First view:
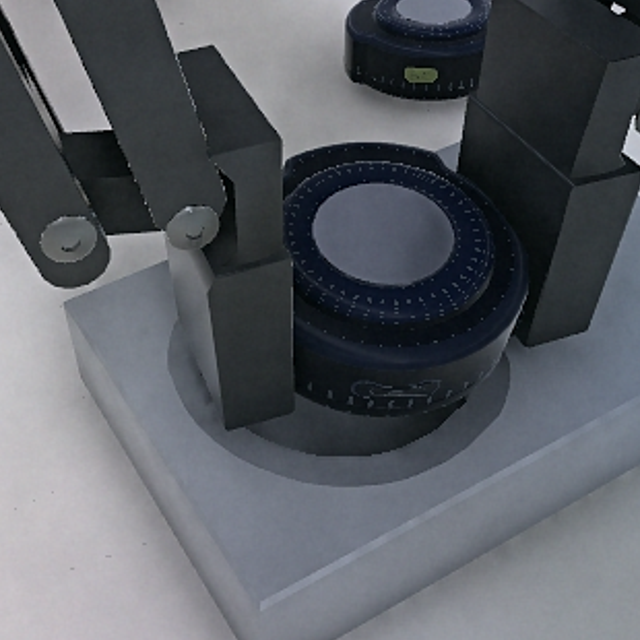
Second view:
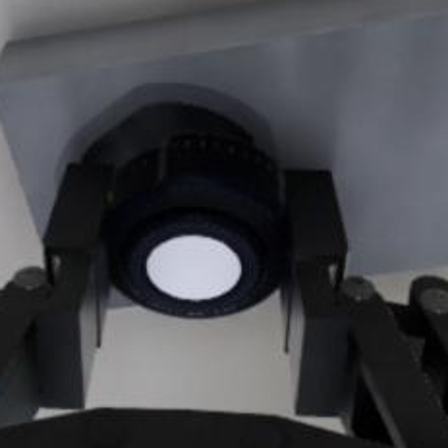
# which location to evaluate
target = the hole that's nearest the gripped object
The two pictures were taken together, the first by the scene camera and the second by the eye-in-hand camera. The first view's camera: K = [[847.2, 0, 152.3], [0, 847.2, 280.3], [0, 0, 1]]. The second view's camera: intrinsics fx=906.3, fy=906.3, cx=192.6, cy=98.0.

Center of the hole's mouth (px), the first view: (331, 341)
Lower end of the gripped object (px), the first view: (366, 298)
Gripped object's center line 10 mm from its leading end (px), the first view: (378, 238)
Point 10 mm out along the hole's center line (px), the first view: (334, 276)
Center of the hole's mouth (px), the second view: (172, 190)
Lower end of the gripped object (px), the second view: (198, 206)
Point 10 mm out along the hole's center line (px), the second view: (169, 227)
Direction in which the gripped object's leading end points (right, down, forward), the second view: [0.04, -0.61, 0.79]
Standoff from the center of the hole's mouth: 4.9 mm
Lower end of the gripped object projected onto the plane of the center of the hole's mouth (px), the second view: (198, 188)
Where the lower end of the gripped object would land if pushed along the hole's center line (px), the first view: (363, 329)
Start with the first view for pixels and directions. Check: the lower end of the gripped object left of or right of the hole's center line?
Right
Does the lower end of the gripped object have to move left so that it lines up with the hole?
Yes
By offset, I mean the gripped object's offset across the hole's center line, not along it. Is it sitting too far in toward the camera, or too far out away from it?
Too far out away from it
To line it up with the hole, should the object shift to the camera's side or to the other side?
the camera's side
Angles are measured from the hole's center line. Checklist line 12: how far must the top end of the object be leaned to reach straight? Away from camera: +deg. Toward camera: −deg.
8°
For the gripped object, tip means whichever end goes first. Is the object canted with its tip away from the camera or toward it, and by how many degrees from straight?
Tip away from the camera, 8°
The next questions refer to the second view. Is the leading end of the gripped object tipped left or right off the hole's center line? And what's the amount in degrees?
0°
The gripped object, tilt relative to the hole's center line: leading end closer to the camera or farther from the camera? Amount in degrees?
9° closer
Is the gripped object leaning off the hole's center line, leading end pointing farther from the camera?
No
